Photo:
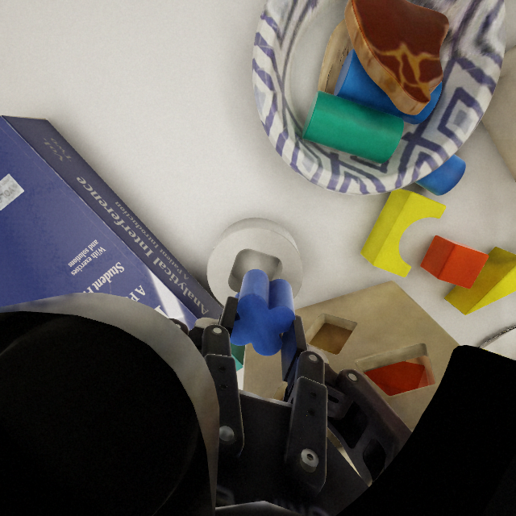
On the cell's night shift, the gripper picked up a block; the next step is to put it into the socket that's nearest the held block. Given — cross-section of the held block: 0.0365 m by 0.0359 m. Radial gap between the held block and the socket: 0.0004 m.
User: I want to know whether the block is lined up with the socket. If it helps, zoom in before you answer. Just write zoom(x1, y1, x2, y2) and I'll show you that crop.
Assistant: zoom(190, 230, 320, 360)
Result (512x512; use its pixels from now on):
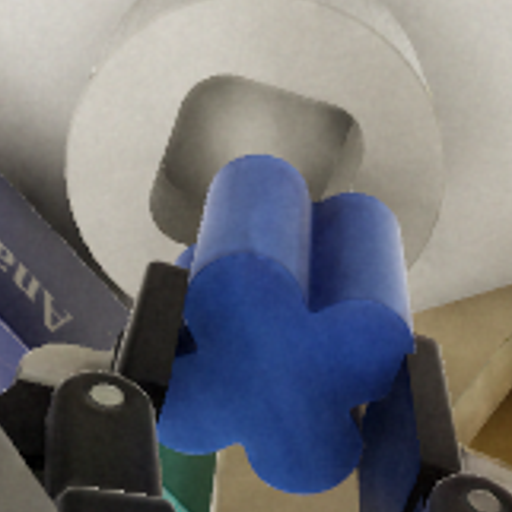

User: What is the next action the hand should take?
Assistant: Tilt the block's rear end 2° right, pivoting on its leading end. Turn it 5° counterclockwise, as seen from its rear end. Shift the block 5.3 mm left and 8.4 mm closer to the camera. Then push it straight in.

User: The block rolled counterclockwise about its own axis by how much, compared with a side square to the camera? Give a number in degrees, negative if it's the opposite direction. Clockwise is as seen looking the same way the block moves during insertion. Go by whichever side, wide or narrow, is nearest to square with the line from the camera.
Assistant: -21

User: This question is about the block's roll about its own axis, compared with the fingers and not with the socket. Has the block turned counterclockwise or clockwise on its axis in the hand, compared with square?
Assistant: clockwise
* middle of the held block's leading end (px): (283, 259)
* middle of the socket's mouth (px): (255, 175)
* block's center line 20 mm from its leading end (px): (279, 313)
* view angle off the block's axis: 27°
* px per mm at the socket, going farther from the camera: 4.7
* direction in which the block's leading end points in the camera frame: [0.04, -0.33, 0.94]
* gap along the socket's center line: 19.3 mm
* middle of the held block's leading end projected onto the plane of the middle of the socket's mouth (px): (282, 215)
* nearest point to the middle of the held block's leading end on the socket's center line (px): (254, 217)
